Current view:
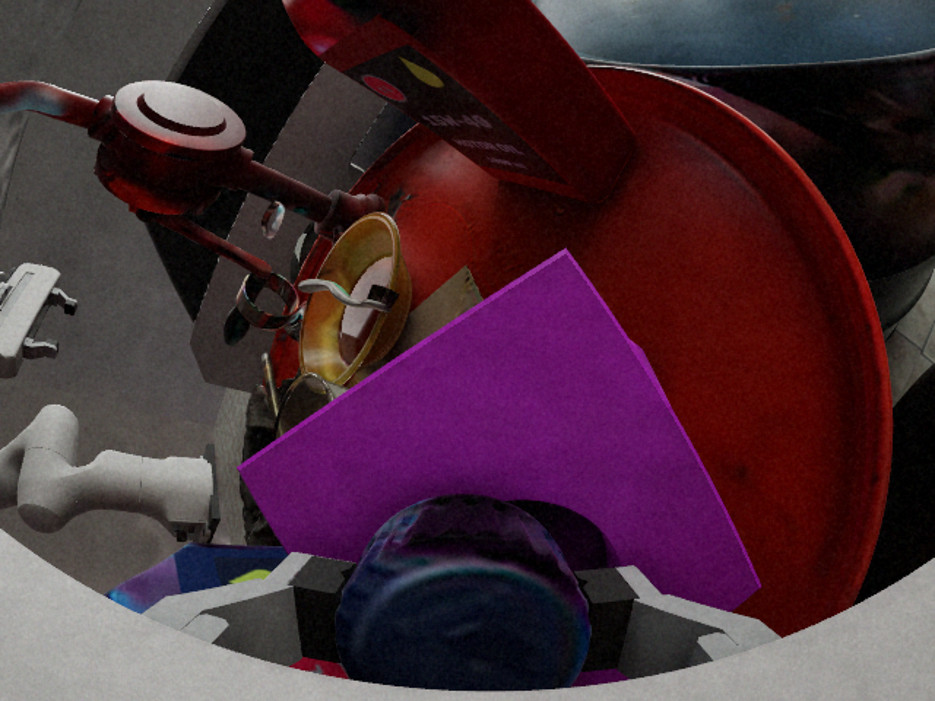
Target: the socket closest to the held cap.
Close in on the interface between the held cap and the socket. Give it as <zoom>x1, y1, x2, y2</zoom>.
<zoom>220, 231, 690, 701</zoom>
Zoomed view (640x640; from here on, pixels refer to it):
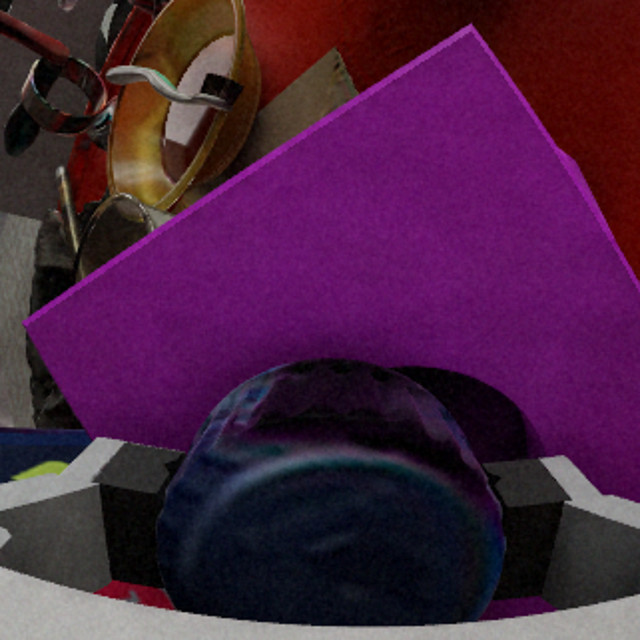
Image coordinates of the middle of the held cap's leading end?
(330, 493)
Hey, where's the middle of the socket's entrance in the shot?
(405, 500)
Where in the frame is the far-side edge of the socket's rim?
(397, 607)
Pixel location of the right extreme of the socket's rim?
(548, 494)
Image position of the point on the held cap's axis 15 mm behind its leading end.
(330, 534)
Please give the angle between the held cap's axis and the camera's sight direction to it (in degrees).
25
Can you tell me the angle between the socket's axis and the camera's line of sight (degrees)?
29
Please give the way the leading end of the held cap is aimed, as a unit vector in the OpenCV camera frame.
[-0.01, 0.16, 0.99]
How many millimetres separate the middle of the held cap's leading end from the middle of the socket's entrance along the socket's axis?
3.3 mm
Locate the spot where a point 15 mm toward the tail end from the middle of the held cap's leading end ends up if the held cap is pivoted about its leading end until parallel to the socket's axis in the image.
(321, 539)
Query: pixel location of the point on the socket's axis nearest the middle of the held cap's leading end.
(406, 509)
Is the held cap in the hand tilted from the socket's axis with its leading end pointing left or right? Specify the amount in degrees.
5° left
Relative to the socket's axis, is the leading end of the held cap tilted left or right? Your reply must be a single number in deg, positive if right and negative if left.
-5
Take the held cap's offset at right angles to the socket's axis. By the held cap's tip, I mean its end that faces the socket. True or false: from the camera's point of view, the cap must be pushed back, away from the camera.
True
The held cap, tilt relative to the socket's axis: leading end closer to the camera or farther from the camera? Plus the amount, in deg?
4° farther
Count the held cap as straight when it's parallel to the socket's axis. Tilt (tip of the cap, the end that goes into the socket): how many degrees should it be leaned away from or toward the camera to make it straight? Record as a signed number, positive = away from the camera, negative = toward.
-4°
